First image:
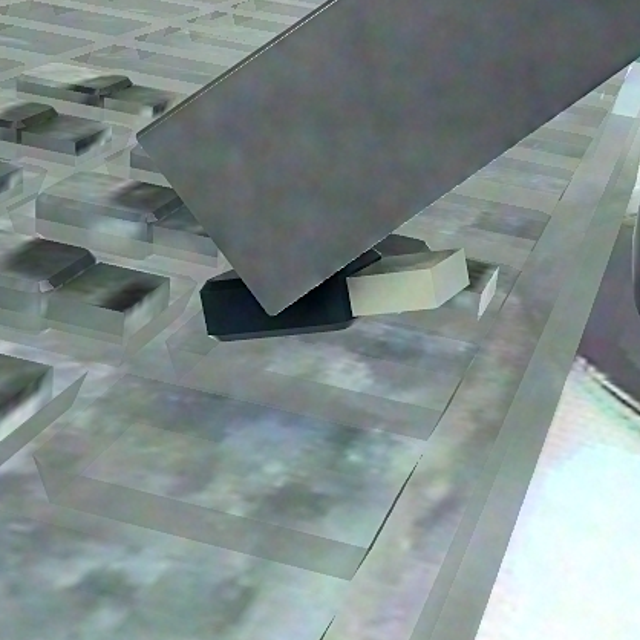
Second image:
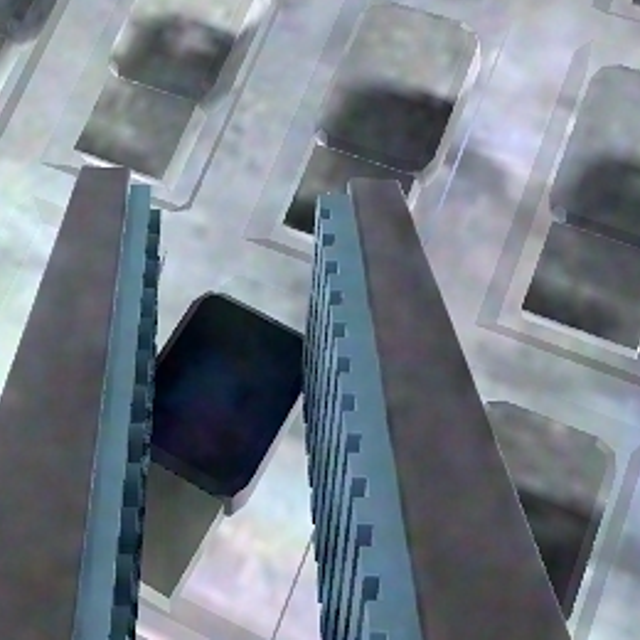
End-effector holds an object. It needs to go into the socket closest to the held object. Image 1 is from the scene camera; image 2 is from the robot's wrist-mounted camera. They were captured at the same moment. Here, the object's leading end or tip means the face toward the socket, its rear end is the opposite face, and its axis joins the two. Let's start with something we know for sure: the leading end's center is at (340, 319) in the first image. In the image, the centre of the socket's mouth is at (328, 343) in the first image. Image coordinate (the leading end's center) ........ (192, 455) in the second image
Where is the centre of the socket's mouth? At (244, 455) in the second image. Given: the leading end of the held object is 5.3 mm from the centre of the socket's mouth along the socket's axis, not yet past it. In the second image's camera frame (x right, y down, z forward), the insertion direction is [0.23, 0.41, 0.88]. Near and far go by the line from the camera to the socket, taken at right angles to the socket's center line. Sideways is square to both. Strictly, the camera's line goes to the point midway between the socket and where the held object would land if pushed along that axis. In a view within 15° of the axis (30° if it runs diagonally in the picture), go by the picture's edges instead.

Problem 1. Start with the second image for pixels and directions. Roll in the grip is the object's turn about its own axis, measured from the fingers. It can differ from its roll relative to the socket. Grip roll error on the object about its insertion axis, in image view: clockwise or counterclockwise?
clockwise

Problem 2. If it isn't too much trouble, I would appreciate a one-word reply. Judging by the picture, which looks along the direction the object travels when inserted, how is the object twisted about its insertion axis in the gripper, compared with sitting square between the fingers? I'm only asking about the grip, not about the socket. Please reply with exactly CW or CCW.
CW

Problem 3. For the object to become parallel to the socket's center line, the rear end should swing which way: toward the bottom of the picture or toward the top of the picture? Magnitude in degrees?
20 degrees down

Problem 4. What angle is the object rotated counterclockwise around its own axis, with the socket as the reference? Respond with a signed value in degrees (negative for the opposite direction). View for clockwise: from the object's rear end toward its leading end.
-4

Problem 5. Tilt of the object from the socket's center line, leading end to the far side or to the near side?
Far side

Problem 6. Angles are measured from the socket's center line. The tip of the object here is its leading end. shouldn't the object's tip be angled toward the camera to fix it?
yes

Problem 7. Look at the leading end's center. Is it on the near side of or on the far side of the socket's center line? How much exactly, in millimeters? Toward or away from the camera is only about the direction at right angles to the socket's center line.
3.3 mm to the far side

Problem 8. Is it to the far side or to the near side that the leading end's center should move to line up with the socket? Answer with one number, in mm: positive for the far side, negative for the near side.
-3.3
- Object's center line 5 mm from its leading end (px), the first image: (332, 277)
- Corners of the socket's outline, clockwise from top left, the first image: (160, 345), (230, 285), (482, 341), (444, 411)
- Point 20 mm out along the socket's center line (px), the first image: (344, 189)
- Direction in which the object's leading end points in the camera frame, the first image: [0.16, 0.98, 0.12]
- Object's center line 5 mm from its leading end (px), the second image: (193, 435)
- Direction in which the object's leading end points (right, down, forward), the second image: [-0.05, 0.63, 0.78]
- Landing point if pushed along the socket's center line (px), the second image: (206, 462)
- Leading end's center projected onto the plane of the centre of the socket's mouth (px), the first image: (335, 359)
